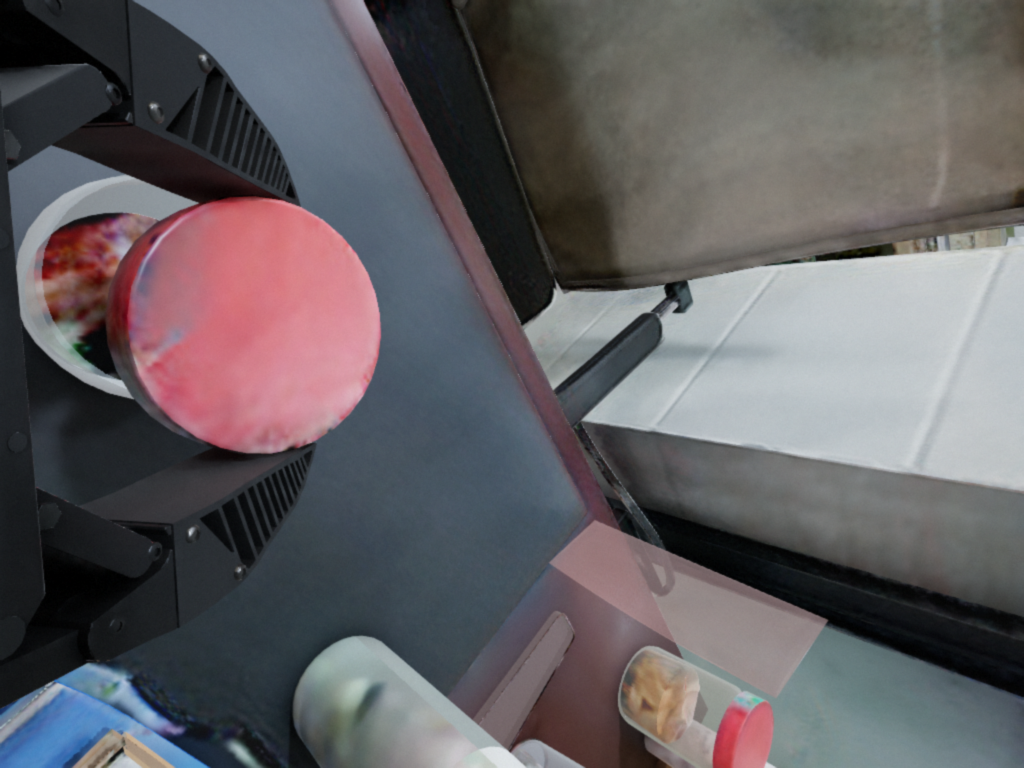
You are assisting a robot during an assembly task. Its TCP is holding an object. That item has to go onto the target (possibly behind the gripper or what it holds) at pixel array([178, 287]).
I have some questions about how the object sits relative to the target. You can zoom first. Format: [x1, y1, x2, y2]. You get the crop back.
[0, 40, 560, 600]
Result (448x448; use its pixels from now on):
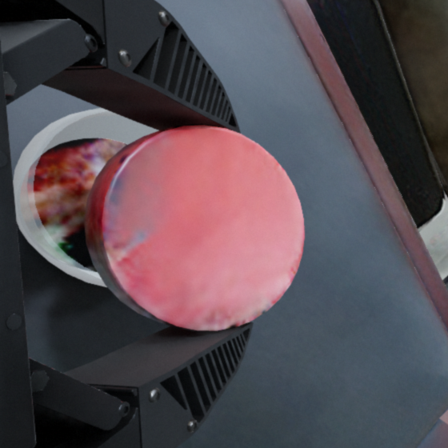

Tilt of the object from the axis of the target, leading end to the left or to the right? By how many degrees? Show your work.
Leading end at (200, 230)
10 mm back along its center line: (213, 230)
If it were straight, that would be at (209, 230)
The difference has a component of 3.9 px to the right
At about 2.97 px/mm, that's 3.9 / 2.97 = 1.3 mm
Its tail end leans asin(1.3 / 10) = 7° that way, so its leading end points to the left
Answer: Left, 7°

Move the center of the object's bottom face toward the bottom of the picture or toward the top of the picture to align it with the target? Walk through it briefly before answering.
Leading end at (200, 230), target at (142, 198)
Gap along the axis ≈ 9.7 mm
Pushed straight on, it lands at (192, 230)
Its miss has a component of 31.3 px toward the bottom of the picture
Scale that way ≈ 2.74 px/mm
Offset = 31.3 / 2.74 = 11.4 mm
Answer: Up

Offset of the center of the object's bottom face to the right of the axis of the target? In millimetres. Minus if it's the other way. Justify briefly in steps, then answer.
Leading end at (200, 230), target at (142, 198)
Gap along the axis ≈ 9.7 mm
Pushed straight on, it lands at (192, 230)
Its miss has a component of 47.9 px to the right
Scale that way ≈ 2.99 px/mm
Offset = 47.9 / 2.99 = 16.0 mm
Answer: 16.0

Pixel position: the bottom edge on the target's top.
(148, 286)

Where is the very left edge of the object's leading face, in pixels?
(84, 230)

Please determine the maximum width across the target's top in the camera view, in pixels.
207 px

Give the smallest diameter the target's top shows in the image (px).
175 px

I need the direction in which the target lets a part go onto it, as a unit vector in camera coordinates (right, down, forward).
[-0.66, -0.08, 0.75]

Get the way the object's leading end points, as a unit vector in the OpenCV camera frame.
[-0.76, -0.07, 0.65]
